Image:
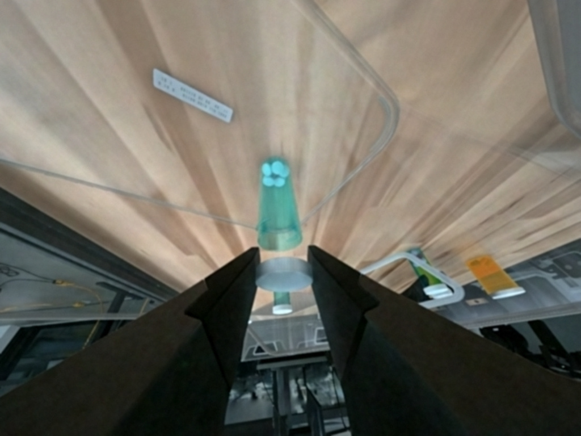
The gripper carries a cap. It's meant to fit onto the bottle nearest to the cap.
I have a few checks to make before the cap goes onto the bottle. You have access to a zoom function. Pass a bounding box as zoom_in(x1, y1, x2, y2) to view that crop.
zoom_in(230, 210, 330, 310)
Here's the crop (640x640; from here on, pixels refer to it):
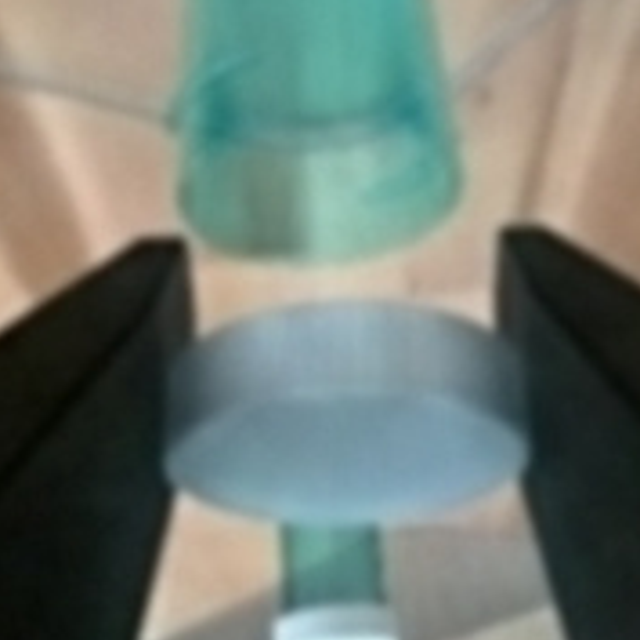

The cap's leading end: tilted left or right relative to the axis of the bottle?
Right

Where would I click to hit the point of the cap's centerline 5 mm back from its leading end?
(348, 447)

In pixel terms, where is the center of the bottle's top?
(322, 199)

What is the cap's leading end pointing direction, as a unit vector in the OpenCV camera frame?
[-0.04, -0.76, 0.65]

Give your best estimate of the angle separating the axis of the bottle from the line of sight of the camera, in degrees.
59°

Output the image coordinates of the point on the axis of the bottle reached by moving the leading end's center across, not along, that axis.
(333, 355)

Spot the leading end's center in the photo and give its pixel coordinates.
(346, 380)

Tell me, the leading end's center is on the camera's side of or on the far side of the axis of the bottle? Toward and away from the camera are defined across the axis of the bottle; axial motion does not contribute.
Far side

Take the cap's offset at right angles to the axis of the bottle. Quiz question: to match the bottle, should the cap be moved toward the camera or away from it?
Toward it

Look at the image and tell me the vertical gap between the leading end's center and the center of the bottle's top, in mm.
12.9 mm

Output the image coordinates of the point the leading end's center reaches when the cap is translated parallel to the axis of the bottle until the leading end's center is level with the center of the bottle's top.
(334, 229)

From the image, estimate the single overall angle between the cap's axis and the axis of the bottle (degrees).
4°
